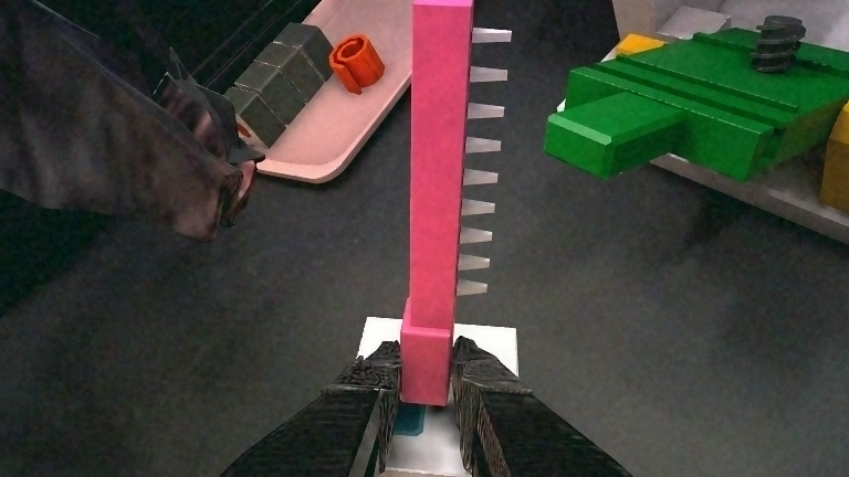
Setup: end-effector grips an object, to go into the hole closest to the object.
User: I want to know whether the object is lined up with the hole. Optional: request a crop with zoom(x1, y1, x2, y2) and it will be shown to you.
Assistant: zoom(300, 170, 600, 470)
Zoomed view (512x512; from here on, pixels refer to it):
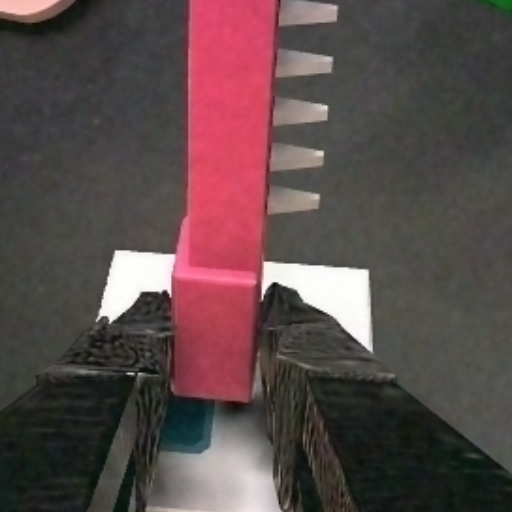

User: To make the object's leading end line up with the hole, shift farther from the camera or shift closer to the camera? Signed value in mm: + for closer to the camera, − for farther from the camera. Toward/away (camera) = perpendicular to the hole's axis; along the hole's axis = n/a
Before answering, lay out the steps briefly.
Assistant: Leading end at (216, 368), hole at (158, 397)
Gap along the axis ≈ 11.6 mm
Pushed straight in, it lands at (214, 419)
Its miss has a component of 22.0 px closer to the camera
Scale that way ≈ 4.98 px/mm
Offset = 22.0 / 4.98 = 4.4 mm
Answer: -4.4

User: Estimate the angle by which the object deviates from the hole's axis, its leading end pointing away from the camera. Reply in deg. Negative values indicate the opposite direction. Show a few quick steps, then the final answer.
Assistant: Leading end at (216, 368)
50 mm back along its center line: (225, 83)
If it were straight, that would be at (226, 87)
The difference has a component of 3.8 px farther from the camera
At about 4.27 px/mm, that's 3.8 / 4.27 = 0.9 mm
Its tail end leans asin(0.9 / 50) = 1° that way, so its leading end points closer to the camera
Answer: -1

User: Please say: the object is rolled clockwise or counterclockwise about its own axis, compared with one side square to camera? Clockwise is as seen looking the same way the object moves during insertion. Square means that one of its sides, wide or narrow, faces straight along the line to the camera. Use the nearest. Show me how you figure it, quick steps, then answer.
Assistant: Across its leading end, its midline runs from (177, 364) to (256, 371)
Square to the camera, that would run from (176, 366) to (256, 369)
So it's rolled about 5° clockwise
Answer: Clockwise

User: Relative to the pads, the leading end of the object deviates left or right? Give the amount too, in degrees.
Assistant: 0 degrees
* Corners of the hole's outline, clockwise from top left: (119, 352), (212, 360), (201, 446), (99, 437)
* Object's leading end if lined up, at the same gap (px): (157, 346)
